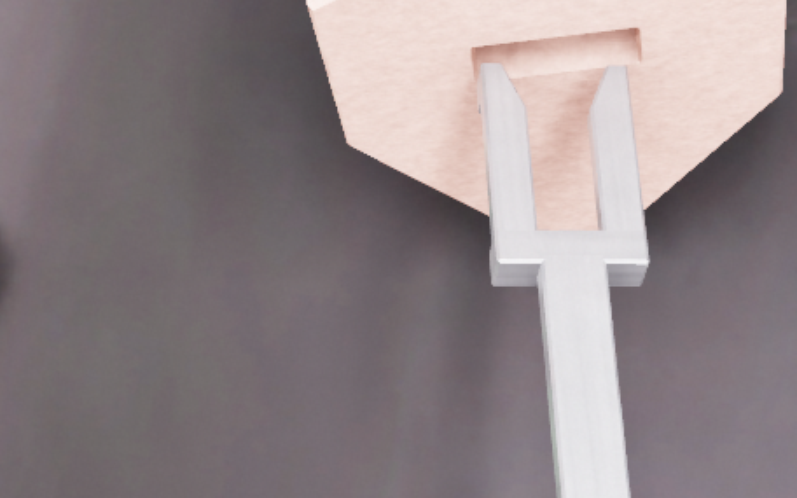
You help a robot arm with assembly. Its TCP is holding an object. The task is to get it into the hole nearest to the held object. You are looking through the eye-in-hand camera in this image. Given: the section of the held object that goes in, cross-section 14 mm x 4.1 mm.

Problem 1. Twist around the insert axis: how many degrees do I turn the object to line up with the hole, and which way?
12°, counterclockwise

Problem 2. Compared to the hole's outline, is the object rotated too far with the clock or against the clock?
with

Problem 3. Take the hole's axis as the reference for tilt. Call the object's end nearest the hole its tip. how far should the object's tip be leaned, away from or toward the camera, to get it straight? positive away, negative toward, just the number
-5°

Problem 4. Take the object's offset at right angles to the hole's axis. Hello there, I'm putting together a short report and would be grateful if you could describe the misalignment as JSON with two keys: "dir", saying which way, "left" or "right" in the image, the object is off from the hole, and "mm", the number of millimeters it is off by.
{"dir": "left", "mm": 0.7}

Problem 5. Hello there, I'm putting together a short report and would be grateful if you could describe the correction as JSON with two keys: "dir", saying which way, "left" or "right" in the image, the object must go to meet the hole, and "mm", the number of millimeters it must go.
{"dir": "right", "mm": 0.7}
